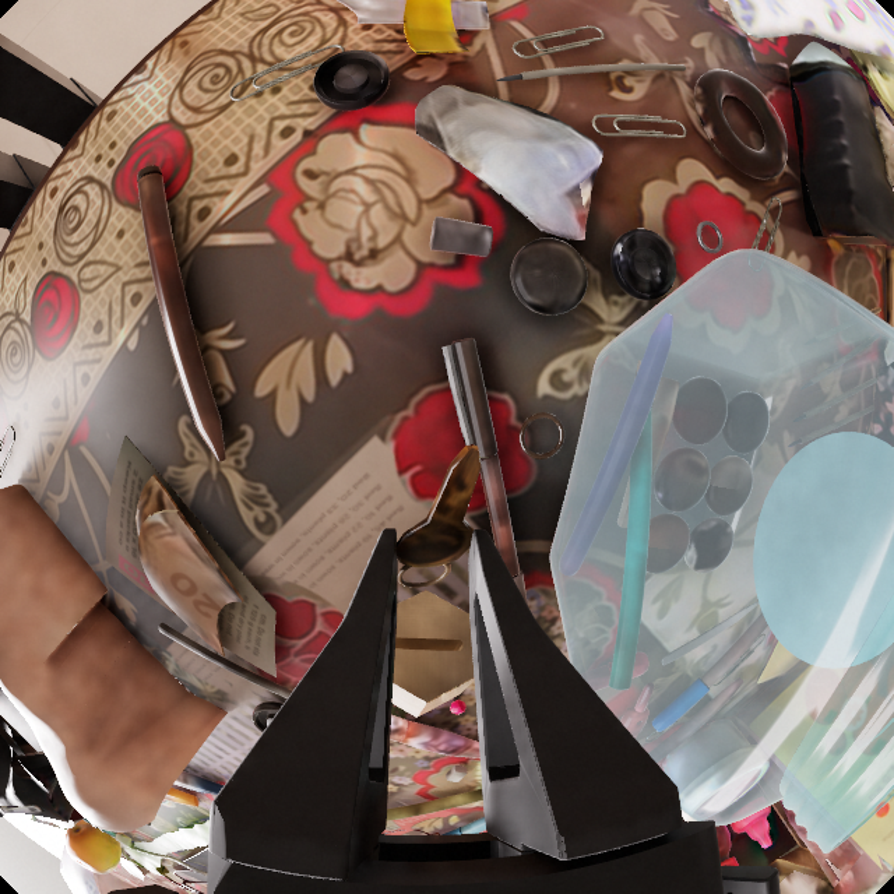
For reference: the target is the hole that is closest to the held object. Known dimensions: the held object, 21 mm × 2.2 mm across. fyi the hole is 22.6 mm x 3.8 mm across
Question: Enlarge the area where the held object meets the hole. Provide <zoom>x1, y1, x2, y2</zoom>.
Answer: <zoom>270, 420, 610, 760</zoom>
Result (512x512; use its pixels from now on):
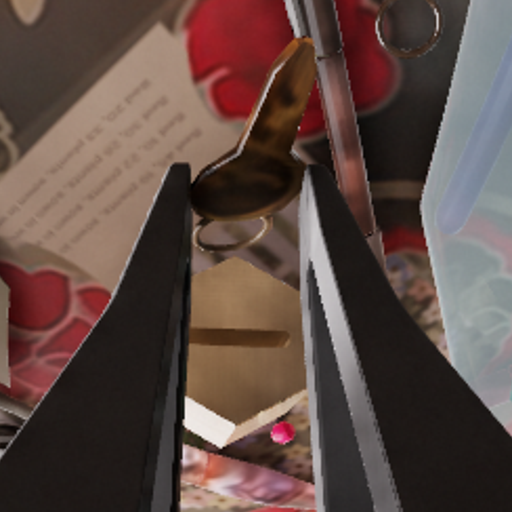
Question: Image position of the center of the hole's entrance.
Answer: (235, 337)
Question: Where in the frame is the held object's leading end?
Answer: (223, 250)
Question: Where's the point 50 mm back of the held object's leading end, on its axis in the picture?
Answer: (294, 69)
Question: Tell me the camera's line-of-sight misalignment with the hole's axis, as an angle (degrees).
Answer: 17°
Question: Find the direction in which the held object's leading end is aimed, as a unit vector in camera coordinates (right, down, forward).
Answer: [-0.24, 0.74, 0.63]
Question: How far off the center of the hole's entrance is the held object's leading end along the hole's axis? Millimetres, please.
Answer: 12.3 mm
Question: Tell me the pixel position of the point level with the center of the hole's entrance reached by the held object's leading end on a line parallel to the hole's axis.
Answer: (219, 273)
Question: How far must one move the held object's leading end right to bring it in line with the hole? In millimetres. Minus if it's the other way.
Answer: 6.8
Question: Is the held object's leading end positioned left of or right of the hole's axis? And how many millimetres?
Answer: Left, 6.8 mm
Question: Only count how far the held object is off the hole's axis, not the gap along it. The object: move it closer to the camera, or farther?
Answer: Closer
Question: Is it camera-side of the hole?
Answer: No.
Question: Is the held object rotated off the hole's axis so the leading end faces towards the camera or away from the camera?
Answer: Towards
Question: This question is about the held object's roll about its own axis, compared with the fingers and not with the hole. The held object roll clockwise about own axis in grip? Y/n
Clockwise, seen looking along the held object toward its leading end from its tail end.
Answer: No
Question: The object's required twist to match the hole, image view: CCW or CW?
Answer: CW
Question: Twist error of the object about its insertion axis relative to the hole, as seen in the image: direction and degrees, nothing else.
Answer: counterclockwise 12°
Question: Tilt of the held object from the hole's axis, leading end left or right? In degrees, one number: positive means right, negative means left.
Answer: -5
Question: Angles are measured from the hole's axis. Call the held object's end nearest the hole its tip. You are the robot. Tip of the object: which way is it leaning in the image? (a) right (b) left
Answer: b
